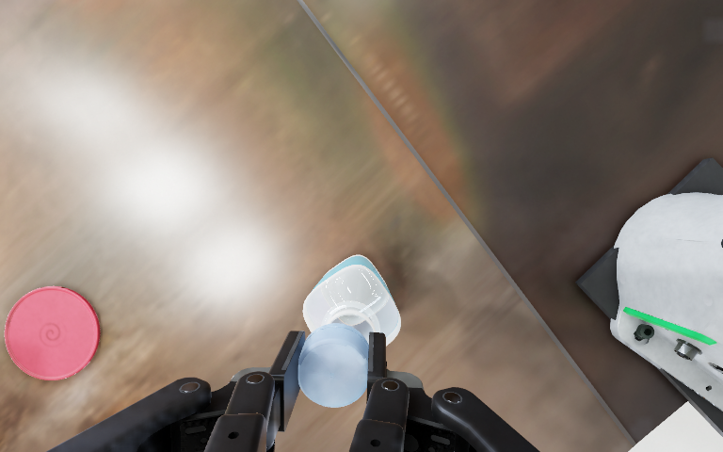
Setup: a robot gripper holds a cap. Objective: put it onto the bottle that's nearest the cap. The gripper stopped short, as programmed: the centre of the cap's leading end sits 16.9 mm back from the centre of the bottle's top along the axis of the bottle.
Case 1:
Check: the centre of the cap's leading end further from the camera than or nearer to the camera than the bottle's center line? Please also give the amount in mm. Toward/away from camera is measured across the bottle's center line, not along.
Further, 2.3 mm
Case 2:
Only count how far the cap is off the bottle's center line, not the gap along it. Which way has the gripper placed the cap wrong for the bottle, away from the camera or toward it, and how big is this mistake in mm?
Away from the camera, 2.3 mm.
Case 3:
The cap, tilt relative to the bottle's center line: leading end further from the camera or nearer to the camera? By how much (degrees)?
Nearer, 9 degrees
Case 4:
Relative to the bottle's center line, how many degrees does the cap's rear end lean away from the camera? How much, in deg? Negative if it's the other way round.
9
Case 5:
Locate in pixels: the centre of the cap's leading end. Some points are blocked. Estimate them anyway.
x=336, y=355
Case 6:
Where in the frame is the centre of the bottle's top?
x=349, y=340
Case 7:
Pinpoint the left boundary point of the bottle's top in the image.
x=322, y=336
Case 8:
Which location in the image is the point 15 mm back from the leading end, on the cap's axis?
x=333, y=373
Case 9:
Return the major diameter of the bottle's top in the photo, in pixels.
55 px
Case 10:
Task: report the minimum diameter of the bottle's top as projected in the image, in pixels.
53 px
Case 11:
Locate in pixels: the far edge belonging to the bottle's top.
x=345, y=367
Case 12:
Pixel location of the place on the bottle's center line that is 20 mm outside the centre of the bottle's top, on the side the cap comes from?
x=347, y=354
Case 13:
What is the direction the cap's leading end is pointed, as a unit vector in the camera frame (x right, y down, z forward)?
[0.03, -0.15, 0.99]
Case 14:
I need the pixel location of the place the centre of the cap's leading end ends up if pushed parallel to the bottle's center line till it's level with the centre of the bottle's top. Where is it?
x=338, y=343
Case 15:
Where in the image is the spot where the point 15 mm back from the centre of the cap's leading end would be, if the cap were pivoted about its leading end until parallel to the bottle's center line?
x=334, y=368
